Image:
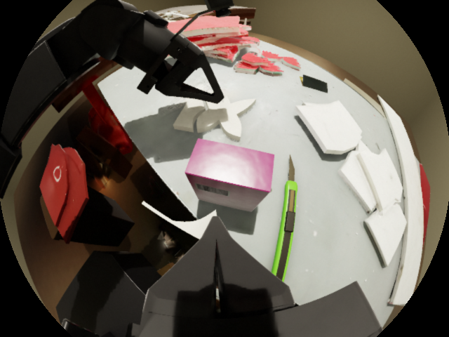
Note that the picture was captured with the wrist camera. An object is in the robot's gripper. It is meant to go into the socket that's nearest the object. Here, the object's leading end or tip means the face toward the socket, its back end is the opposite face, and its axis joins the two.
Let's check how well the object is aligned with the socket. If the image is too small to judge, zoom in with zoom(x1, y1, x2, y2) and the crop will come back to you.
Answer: zoom(160, 130, 260, 230)
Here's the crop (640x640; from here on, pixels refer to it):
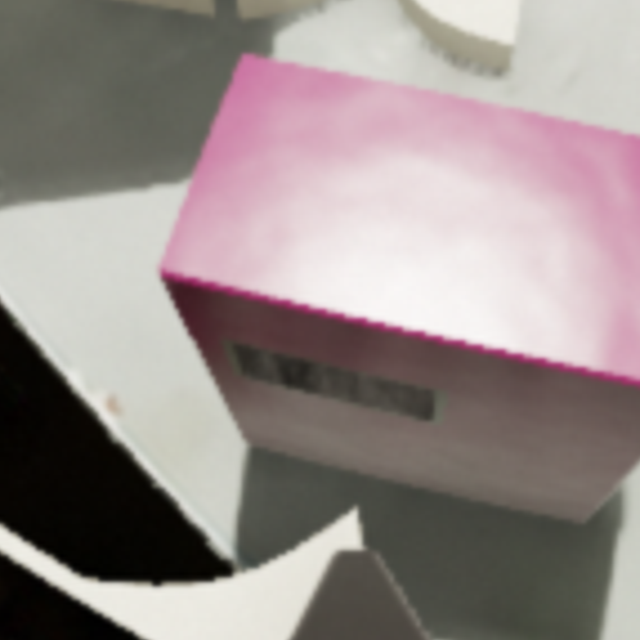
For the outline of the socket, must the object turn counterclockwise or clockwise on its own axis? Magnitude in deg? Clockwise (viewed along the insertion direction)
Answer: 2 degrees counterclockwise
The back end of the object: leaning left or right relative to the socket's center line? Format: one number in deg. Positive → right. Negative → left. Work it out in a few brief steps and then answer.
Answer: Leading end at (357, 516)
10 mm back along its center line: (320, 586)
If it were straight, that would be at (337, 593)
The difference has a component of 18.0 px left
At about 8.23 px/mm, that's 18.0 / 8.23 = 2.2 mm
Its back end leans asin(2.2 / 10) = 13° that way, so its leading end points right
So: -13
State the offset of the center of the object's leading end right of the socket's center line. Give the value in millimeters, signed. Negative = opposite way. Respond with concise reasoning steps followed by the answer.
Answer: Leading end at (357, 516), socket at (334, 383)
Gap along the axis ≈ 15.4 mm
Pushed straight in, it lands at (387, 403)
Its miss has a component of 55.7 px right
Scale that way ≈ 7.83 px/mm
Offset = 55.7 / 7.83 = 7.1 mm
So: 7.1
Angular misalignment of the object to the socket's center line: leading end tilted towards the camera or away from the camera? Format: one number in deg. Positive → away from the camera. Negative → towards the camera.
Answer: 2
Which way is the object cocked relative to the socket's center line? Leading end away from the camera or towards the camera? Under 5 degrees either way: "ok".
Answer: ok
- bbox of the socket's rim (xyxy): [230, 342, 436, 421]
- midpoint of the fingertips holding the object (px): (355, 589)
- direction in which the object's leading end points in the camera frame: [0.43, -0.77, 0.46]
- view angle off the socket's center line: 73 degrees
